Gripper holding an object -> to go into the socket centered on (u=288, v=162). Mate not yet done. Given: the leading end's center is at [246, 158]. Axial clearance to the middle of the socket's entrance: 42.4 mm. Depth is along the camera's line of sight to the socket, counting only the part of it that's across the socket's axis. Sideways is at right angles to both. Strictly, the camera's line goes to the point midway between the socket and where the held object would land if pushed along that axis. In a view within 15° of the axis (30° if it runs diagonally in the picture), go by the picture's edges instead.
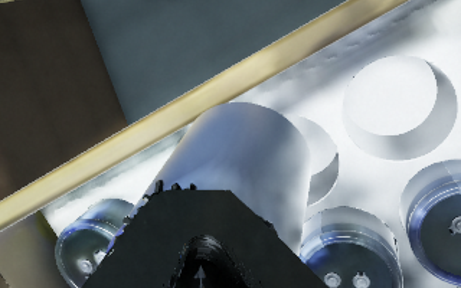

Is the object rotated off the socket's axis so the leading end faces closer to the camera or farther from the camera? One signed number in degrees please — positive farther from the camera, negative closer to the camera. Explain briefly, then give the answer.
If it were straight, the object would be seen about 23° from end-on
It's seen about 35° from end-on
Its tail end leans 35 - 23 = 12° farther from the camera, so its leading end points closer to the camera
Answer: -12
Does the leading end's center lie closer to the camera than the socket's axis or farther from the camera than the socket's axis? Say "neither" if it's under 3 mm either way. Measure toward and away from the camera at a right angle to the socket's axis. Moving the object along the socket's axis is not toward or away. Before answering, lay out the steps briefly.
Leading end at [246, 158], socket at [288, 162]
Gap along the axis ≈ 42.4 mm
Pushed straight in, it lands at [269, 122]
Its miss has a component of 29.0 px closer to the camera
Scale that way ≈ 2.4 px/mm
Offset = 29.0 / 2.4 = 12.1 mm
Answer: Closer
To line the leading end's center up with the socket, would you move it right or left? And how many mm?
Right, 13.3 mm
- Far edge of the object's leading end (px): [227, 203]
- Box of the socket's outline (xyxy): [240, 114, 339, 208]
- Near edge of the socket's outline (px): [308, 118]
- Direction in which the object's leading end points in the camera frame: [0.24, -0.44, 0.86]
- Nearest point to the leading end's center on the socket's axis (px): [272, 211]
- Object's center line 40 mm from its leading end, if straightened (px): [206, 223]
